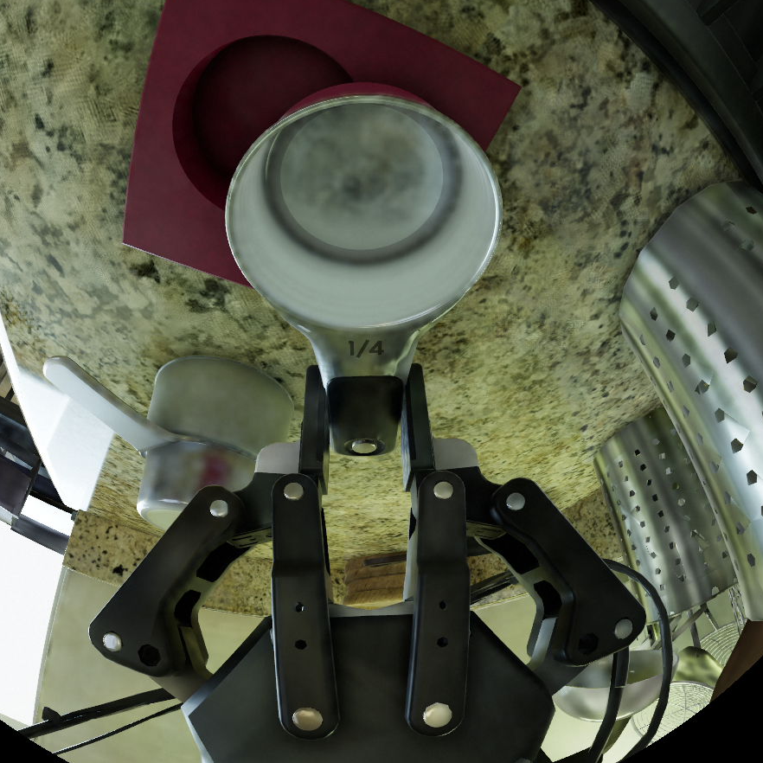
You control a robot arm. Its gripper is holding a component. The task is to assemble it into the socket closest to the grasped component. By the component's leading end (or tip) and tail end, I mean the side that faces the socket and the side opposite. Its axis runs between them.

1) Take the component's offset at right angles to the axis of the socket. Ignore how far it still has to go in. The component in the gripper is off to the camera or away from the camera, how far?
Away from the camera, 3.8 mm.

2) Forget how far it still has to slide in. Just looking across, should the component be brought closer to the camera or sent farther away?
closer

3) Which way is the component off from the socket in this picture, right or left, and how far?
Right, 27.6 mm
